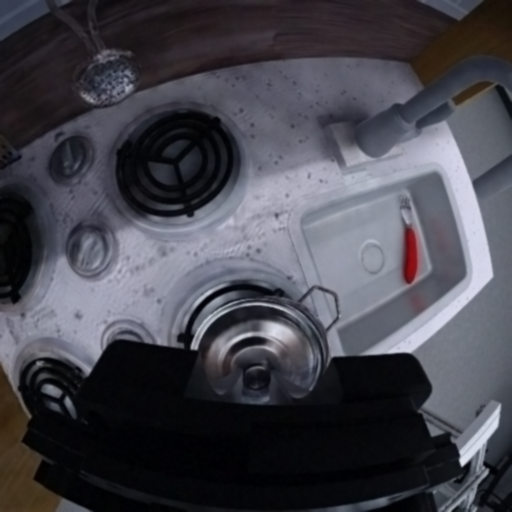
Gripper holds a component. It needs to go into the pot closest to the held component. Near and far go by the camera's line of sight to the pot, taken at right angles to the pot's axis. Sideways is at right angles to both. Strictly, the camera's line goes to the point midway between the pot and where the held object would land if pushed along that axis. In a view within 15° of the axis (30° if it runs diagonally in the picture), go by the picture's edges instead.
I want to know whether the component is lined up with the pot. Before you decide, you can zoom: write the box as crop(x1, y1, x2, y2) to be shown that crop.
crop(100, 230, 360, 490)
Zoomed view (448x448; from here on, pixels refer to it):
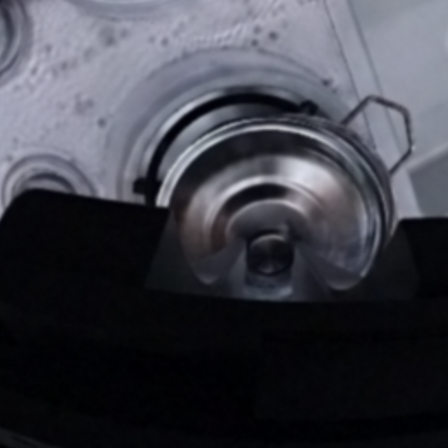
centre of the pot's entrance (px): x=289, y=231
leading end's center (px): x=270, y=231
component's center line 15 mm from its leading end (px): x=270, y=247
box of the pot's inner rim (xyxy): [174, 119, 392, 324]
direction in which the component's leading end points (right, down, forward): [0.02, 0.03, 1.00]
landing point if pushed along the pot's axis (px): x=265, y=221
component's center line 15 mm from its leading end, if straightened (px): x=278, y=246
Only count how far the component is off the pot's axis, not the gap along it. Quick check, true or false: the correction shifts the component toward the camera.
False
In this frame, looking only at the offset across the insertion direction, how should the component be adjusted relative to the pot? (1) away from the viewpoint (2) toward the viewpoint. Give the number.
1
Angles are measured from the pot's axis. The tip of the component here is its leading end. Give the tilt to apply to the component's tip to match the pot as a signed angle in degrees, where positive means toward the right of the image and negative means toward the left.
-10°
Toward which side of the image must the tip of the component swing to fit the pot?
Left
